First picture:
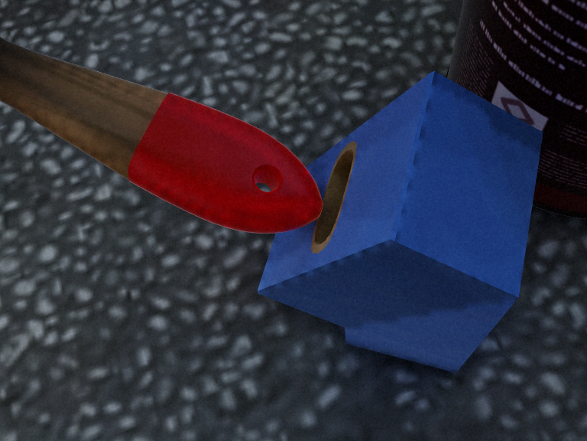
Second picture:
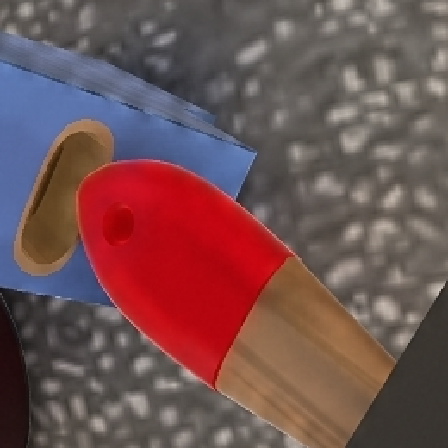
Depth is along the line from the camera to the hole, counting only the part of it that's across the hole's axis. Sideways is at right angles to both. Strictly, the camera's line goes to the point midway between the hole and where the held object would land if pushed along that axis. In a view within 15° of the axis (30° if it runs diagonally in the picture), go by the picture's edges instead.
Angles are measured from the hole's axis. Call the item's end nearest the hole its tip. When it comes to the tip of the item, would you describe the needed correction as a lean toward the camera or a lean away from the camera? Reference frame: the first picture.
Away

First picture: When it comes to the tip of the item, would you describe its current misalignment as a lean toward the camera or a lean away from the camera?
Toward

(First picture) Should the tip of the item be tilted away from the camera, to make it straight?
Yes

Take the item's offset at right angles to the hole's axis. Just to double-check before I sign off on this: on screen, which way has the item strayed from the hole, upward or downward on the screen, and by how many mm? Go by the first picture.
Downward, 5 mm

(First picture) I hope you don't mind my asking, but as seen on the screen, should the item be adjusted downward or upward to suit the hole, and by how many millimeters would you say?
Upward, 5 mm

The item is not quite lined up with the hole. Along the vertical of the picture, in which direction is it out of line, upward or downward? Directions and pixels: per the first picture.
Downward

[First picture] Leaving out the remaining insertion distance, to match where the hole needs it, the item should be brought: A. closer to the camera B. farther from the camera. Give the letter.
A

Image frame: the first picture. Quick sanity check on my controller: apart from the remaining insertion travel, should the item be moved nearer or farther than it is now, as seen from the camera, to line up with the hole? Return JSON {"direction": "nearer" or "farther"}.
{"direction": "nearer"}

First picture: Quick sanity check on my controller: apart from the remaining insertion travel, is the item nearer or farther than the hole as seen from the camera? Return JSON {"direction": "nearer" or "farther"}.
{"direction": "farther"}
